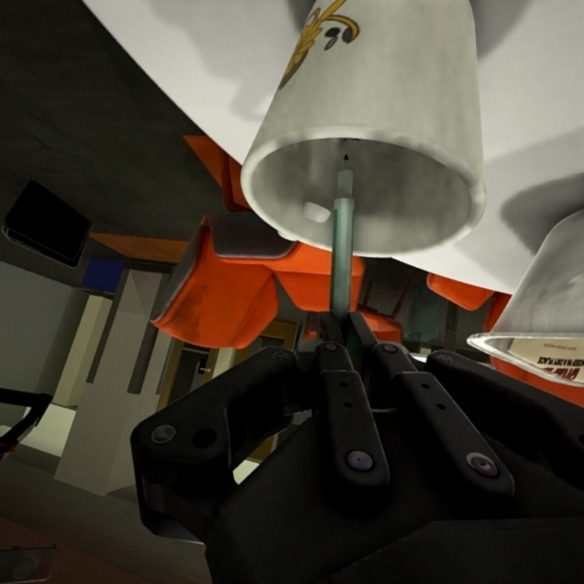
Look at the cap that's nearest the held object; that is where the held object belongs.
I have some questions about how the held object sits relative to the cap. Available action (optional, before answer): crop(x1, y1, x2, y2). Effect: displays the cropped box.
crop(280, 120, 400, 240)
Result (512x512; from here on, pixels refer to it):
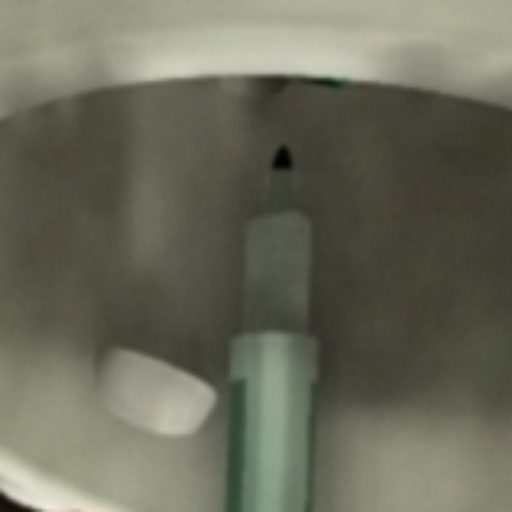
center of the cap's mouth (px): (303, 75)
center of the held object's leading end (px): (283, 146)
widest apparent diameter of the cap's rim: 66 px
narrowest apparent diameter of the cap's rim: 9 px
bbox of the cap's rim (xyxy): [271, 66, 335, 84]
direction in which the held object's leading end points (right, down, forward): [0.03, -1.00, -0.07]
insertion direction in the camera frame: [0.23, -0.92, -0.32]
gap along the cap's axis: 7.1 mm
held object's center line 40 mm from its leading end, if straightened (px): (189, 493)
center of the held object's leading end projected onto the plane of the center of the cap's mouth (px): (301, 78)

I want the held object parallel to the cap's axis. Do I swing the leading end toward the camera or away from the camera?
toward

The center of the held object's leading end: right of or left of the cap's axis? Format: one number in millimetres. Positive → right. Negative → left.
-0.1

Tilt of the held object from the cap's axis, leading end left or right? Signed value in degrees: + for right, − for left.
-13

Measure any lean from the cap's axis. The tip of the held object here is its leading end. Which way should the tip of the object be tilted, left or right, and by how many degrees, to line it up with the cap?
Right, 13 degrees

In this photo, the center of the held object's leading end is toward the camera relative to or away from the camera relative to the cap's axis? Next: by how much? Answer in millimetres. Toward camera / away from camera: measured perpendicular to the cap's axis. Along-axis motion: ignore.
Hard to tell from this view: probably between 2.0 mm toward and 10.0 mm away. A closer look or another angle would help.
